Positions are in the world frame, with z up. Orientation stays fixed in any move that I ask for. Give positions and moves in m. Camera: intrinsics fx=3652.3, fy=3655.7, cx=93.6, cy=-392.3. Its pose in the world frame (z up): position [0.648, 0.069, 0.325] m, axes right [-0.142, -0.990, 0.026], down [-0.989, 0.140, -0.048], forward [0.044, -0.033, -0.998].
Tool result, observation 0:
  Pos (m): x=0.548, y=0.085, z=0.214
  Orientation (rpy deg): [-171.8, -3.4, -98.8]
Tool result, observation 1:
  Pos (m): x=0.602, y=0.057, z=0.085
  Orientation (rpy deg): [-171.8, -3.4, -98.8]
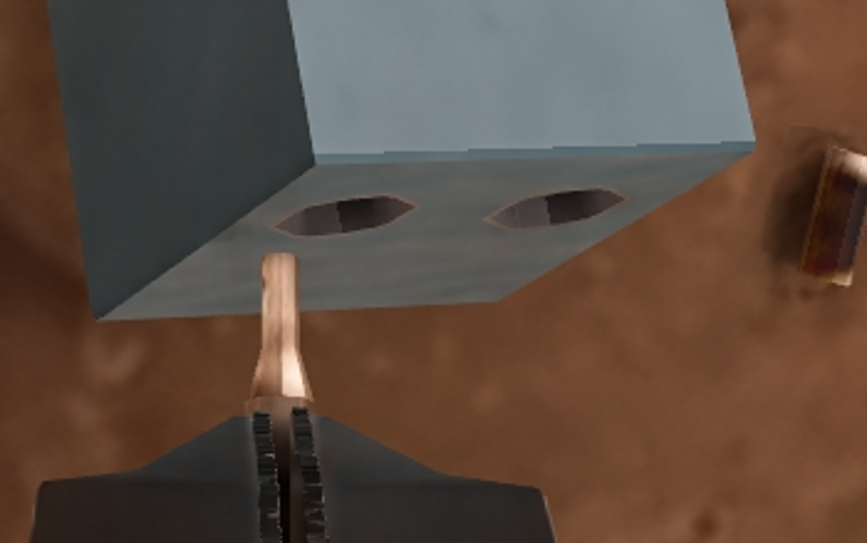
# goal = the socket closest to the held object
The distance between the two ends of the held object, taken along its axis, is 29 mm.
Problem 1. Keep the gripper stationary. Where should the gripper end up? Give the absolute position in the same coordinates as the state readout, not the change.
x=0.602, y=0.057, z=0.085

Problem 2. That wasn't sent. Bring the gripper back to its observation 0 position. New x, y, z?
x=0.548, y=0.085, z=0.214

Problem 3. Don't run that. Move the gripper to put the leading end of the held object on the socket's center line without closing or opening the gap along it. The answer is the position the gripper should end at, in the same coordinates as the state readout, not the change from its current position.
x=0.601, y=0.052, z=0.083

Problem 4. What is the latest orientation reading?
[-171.8, -3.4, -98.8]
